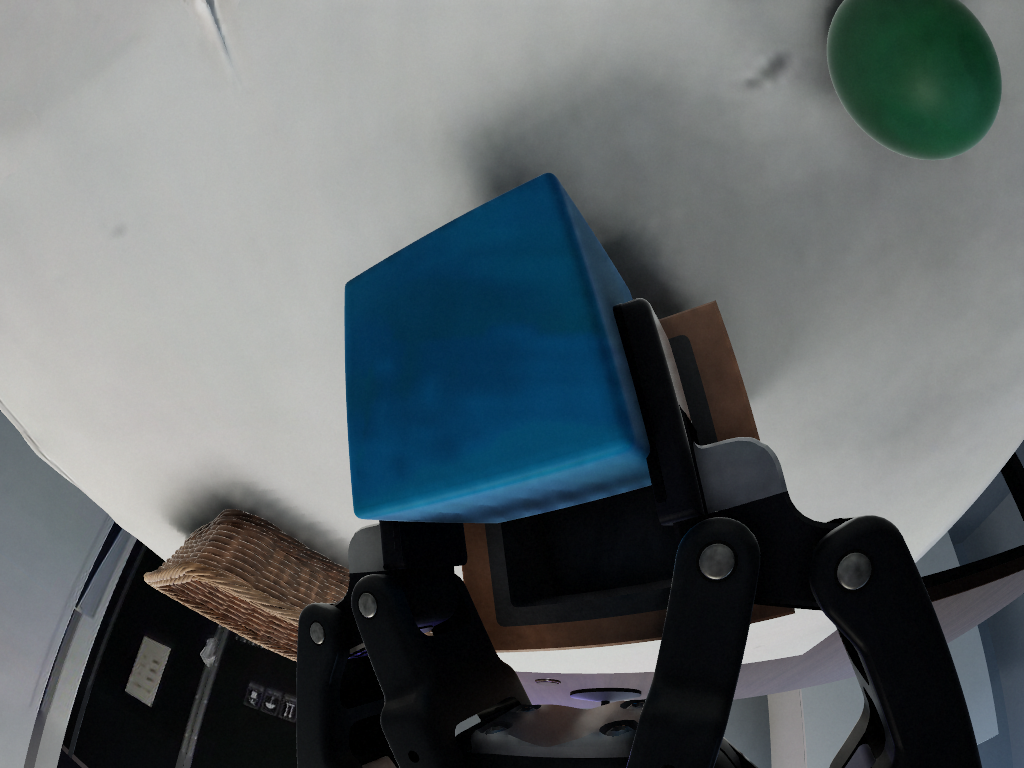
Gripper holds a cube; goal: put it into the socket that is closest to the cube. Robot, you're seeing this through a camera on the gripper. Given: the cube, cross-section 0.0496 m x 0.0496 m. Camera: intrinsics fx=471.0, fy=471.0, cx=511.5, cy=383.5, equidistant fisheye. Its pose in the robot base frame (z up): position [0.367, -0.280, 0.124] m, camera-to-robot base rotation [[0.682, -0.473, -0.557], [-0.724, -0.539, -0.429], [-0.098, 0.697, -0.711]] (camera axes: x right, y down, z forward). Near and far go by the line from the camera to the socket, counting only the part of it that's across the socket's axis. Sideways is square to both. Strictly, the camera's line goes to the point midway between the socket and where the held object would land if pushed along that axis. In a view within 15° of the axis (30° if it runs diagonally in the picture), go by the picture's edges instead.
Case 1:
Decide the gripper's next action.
Shift the cube 15.0 mm down in the image and 15.5 mm closer to the camera. Then slide it straight in.

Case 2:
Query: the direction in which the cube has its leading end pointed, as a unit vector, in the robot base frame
[-0.27, -0.84, -0.47]

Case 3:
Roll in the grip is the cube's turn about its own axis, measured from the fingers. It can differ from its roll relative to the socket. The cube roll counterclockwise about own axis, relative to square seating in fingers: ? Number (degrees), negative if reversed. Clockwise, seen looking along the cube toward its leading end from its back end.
1.2

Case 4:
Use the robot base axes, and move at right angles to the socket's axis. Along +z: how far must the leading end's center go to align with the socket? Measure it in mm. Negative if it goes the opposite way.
19.2

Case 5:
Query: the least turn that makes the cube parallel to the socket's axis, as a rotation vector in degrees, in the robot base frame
[-2, 1, 0]

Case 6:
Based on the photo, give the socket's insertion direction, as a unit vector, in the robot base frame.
[-0.27, -0.86, -0.44]

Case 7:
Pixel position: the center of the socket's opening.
[593, 488]

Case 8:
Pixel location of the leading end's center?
[563, 406]

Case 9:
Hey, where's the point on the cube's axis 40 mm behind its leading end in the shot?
[478, 358]

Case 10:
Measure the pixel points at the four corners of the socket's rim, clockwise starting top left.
[488, 414], [673, 356], [723, 576], [511, 607]

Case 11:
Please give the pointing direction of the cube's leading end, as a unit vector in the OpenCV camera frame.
[0.47, 0.25, 0.84]

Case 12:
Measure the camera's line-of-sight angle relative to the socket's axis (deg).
19.6°

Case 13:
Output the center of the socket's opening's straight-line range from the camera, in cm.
11.5 cm

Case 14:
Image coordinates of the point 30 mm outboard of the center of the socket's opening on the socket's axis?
[540, 474]

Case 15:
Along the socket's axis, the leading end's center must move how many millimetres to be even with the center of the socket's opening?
2.8 mm

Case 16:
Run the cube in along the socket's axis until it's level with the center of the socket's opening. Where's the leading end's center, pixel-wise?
[567, 409]
